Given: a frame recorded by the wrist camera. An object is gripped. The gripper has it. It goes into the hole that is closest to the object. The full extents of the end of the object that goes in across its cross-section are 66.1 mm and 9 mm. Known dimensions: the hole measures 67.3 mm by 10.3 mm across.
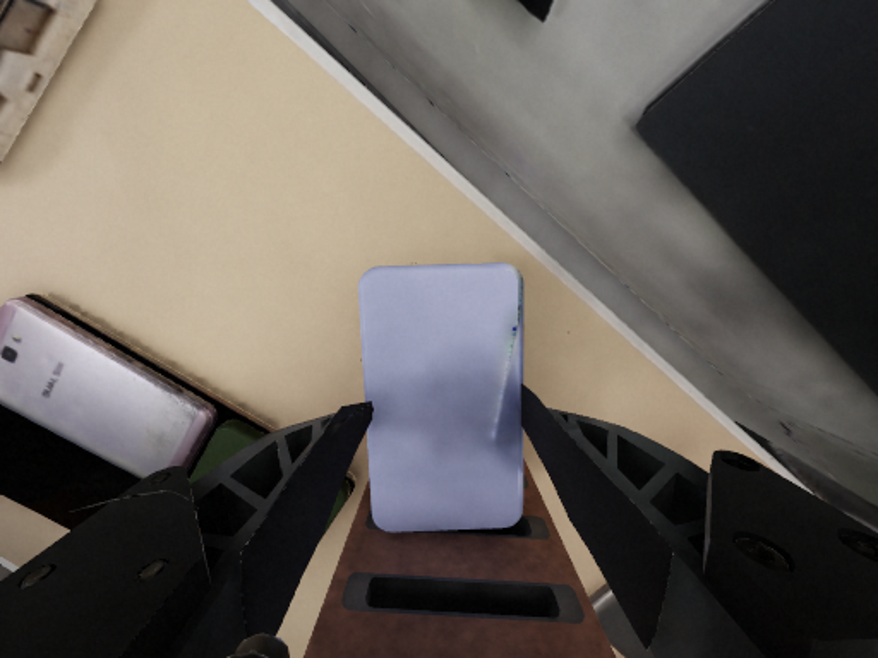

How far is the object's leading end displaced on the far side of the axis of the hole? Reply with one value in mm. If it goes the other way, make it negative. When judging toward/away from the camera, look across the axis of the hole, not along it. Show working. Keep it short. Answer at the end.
Leading end at (447, 525), hole at (457, 522)
Gap along the axis ≈ 2.3 mm
Pushed straight in, it lands at (447, 529)
Its miss has a component of 8.2 px to the near side
Scale that way ≈ 1.82 px/mm
Offset = 8.2 / 1.82 = 4.5 mm
Answer: -4.5
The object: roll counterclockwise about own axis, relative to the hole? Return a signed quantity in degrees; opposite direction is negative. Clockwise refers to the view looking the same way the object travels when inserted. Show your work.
Across its leading end, its midline runs from (382, 527) to (512, 522)
Matched to the hole, that would run from (383, 526) to (512, 523)
So it's rolled about 1° counterclockwise
Answer: +1
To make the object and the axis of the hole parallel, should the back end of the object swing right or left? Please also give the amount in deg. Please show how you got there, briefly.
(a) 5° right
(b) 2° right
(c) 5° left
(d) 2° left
Leading end at (447, 525)
50 mm back along its center line: (444, 417)
If it were straight, that would be at (455, 420)
The difference has a component of 10.8 px left
At about 2.37 px/mm, that's 10.8 / 2.37 = 4.6 mm
Its back end leans asin(4.6 / 50) = 5° that way, so its leading end points right
Answer: a
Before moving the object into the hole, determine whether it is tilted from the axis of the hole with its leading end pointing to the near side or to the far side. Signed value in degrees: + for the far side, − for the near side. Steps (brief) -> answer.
Leading end at (447, 525)
50 mm back along its center line: (444, 417)
If it were straight, that would be at (455, 420)
The difference has a component of 2.4 px to the far side
At about 1.11 px/mm, that's 2.4 / 1.11 = 2.2 mm
Its back end leans asin(2.2 / 50) = 3° that way, so its leading end points to the near side
Answer: -3
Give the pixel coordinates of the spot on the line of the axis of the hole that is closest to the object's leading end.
(457, 518)
